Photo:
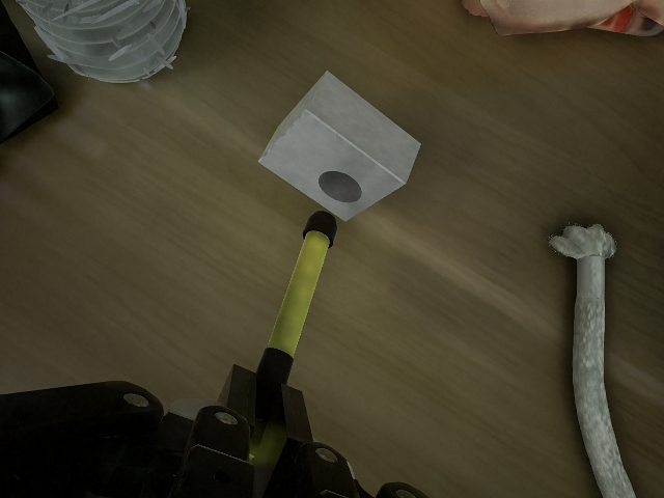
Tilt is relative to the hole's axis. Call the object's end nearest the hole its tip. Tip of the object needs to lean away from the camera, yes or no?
No

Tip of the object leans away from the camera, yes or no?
Yes

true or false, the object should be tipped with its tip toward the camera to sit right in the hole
true

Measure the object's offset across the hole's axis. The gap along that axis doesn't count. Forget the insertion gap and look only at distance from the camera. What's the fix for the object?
Move it away from the camera.

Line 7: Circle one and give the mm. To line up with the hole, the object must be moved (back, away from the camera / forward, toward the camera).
Back, away from the camera, 3.3 mm
